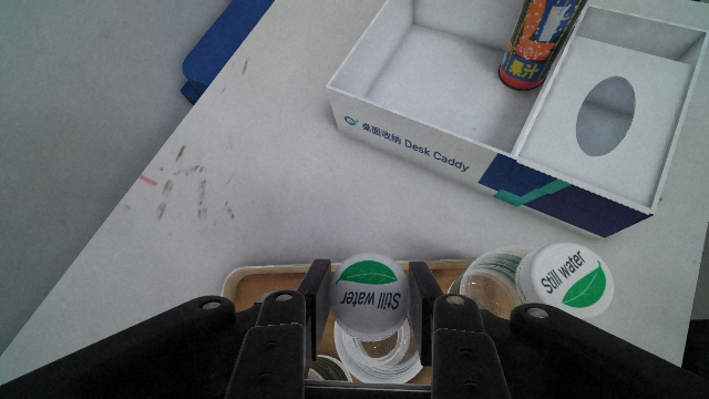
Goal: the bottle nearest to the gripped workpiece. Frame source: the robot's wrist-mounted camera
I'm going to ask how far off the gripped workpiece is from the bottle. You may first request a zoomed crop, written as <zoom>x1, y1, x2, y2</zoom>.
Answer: <zoom>240, 159, 480, 399</zoom>
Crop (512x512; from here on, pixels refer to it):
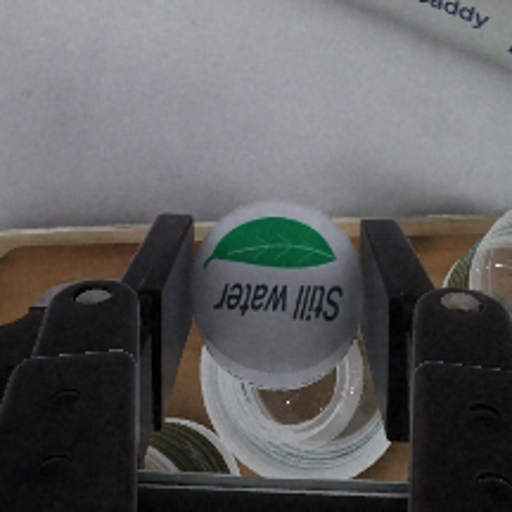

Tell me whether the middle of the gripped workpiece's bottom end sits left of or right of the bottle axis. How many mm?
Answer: 0 mm

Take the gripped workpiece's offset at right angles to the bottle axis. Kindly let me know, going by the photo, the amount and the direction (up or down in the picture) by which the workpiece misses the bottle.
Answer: Up, 13 mm

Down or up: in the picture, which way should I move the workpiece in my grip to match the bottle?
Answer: down

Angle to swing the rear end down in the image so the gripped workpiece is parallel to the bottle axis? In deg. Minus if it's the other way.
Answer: 9

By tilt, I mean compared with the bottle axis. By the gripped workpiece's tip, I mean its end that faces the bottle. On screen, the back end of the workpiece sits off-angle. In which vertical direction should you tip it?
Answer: Down

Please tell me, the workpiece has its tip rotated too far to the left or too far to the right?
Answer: Too far to the left.

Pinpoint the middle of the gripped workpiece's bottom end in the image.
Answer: (277, 301)

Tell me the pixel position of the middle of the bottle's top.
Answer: (281, 370)

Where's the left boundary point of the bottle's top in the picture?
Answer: (217, 370)

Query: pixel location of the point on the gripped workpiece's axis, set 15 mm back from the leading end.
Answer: (276, 280)

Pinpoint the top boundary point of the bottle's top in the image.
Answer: (280, 302)

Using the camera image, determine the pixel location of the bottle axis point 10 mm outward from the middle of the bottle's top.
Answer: (276, 371)

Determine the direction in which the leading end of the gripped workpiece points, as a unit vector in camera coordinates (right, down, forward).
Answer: [0.05, 0.52, 0.85]

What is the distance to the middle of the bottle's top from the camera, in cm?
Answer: 14.7 cm

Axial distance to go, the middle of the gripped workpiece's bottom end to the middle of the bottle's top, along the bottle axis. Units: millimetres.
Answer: Can't tell exactly from nearly end-on: probably 0 to 13 mm. A side view would settle it.

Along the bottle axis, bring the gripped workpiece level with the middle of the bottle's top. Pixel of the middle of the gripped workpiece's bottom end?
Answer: (278, 303)

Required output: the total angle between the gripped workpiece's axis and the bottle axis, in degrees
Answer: 11°
